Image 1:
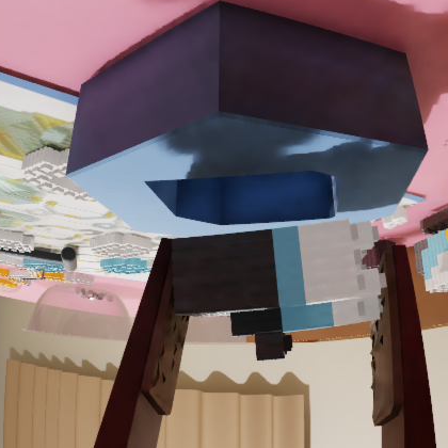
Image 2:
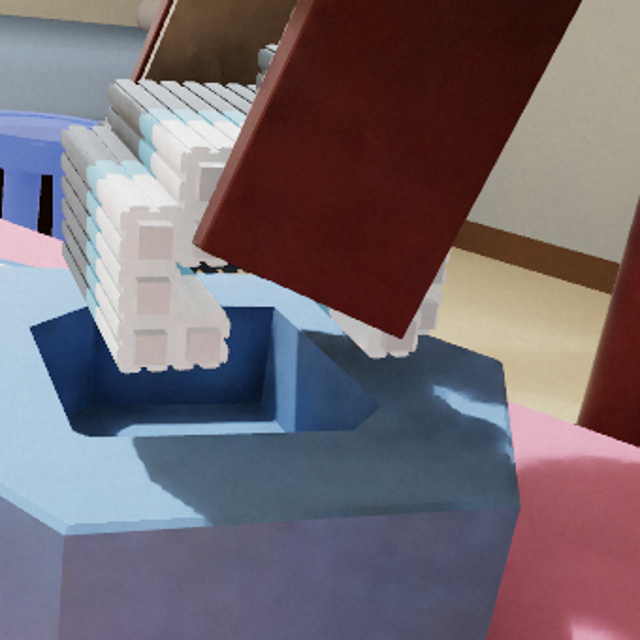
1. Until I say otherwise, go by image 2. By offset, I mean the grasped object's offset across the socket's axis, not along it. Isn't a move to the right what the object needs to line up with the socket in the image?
No
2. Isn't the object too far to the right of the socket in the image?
Yes
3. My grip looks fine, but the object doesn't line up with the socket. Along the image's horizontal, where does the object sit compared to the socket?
To the right of it.
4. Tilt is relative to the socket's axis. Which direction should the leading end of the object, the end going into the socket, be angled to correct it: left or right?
left
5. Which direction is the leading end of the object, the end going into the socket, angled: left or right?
right
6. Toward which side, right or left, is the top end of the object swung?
left
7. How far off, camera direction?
6.3 mm too close to the camera.
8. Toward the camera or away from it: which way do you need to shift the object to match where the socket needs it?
Away
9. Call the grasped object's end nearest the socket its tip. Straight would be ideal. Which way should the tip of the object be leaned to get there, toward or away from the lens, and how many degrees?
Toward the lens, 4°
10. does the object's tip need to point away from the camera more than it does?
no
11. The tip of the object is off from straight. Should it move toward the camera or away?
toward
